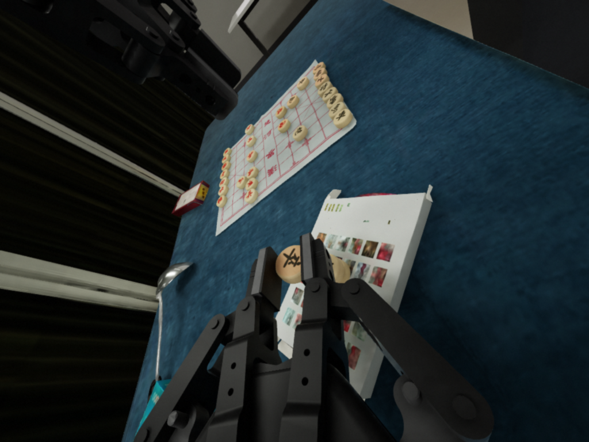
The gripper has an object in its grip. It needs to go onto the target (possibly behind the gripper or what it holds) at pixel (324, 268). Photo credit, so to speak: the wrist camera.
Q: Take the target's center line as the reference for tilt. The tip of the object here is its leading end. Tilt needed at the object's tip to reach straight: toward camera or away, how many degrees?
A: Toward, 7.4°

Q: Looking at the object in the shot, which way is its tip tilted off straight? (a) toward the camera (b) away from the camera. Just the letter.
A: b

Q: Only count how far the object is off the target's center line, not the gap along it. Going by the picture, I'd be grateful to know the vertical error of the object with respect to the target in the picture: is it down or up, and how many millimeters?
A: Down, 8 mm

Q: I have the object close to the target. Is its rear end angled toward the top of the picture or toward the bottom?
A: Top

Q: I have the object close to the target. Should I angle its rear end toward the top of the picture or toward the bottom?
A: Bottom

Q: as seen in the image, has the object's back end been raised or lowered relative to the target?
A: it's been raised.

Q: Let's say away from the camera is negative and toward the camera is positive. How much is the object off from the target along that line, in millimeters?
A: +2 mm
